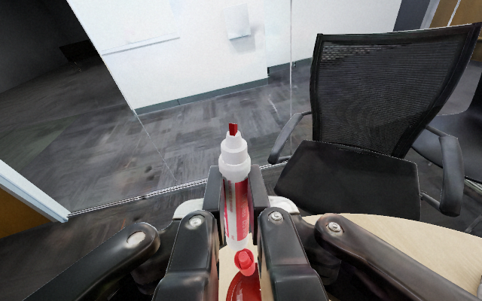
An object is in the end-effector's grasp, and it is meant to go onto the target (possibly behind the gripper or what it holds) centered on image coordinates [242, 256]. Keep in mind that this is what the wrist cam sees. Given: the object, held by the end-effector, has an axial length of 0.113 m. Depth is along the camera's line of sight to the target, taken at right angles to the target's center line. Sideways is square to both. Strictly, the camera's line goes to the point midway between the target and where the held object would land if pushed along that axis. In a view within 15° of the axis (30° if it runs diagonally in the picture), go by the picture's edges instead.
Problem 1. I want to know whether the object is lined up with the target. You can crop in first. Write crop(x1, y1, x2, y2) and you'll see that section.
crop(190, 200, 290, 300)
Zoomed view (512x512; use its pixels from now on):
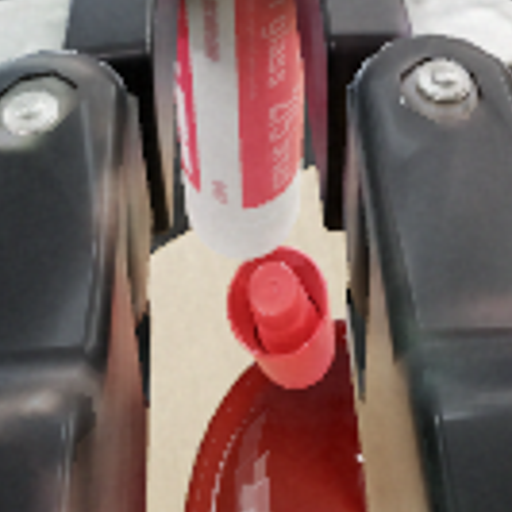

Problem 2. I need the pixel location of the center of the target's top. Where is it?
x=271, y=287

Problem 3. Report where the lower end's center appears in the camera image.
x=243, y=203

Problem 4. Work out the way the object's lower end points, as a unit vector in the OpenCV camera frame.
[0.01, 0.77, 0.64]

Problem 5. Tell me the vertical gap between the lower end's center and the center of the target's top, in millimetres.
25.5 mm

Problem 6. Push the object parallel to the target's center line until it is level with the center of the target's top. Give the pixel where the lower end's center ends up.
x=270, y=269

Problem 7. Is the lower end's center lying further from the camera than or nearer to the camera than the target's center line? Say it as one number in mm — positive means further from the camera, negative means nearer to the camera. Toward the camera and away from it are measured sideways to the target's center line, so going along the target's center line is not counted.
2.8

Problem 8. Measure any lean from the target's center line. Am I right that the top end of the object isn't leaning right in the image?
No

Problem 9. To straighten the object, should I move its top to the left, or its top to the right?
Top to the left

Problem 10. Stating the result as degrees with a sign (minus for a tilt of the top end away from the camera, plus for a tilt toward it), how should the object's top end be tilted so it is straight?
-4°

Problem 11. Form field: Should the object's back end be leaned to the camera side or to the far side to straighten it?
The back end should be leaned 4° to the far side.
